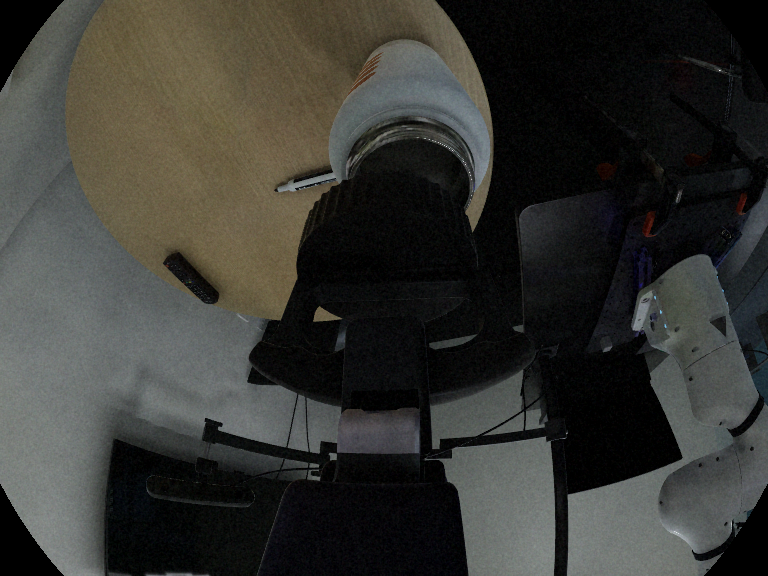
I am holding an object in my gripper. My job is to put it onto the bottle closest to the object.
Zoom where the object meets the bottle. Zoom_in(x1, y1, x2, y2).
zoom_in(260, 70, 590, 400)
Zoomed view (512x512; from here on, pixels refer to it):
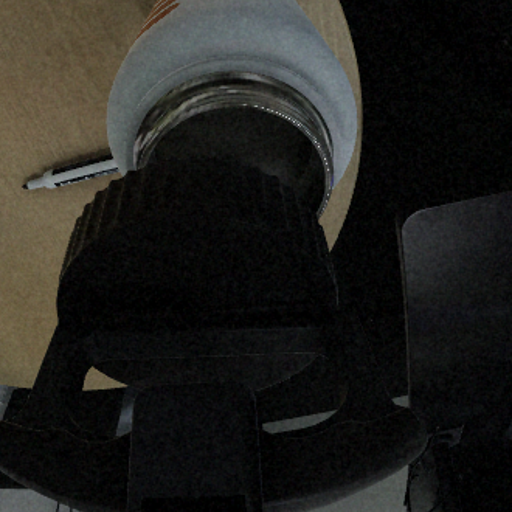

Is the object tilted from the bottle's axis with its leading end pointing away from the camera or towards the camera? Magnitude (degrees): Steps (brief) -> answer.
Leading end at [198, 268]
30 mm back along its center line: [196, 362]
If it were straight, that would be at [193, 363]
The difference has a component of 1.1 px towards the camera
At about 2.44 px/mm, that's 1.1 / 2.44 = 0.5 mm
Its back end leans asin(0.5 / 30) = 1° that way, so its leading end points away from the camera
Answer: away, 1 degree

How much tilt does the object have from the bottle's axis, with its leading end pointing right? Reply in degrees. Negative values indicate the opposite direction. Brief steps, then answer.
Leading end at [198, 268]
30 mm back along its center line: [196, 362]
If it were straight, that would be at [193, 363]
The difference has a component of 2.8 px right
At about 4.45 px/mm, that's 2.8 / 4.45 = 0.6 mm
Its back end leans asin(0.6 / 30) = 1° that way, so its leading end points left
Answer: -1

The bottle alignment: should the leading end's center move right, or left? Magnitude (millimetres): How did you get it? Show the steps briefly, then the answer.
Leading end at [198, 268], bottle at [235, 190]
Gap along the axis ≈ 25.3 mm
Pushed straight on, it lands at [201, 209]
Its miss has a component of 34.0 px left
Scale that way ≈ 3.36 px/mm
Offset = 34.0 / 3.36 = 10.1 mm
Answer: right, 10.1 mm

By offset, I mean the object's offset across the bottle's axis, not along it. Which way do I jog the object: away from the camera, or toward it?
toward

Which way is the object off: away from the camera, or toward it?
away

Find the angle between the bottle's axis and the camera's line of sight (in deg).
35 degrees

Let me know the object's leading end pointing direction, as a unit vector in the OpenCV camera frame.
[0.02, -0.80, 0.60]

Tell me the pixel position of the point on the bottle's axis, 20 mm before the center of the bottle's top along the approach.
[237, 234]

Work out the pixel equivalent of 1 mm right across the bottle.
3.4
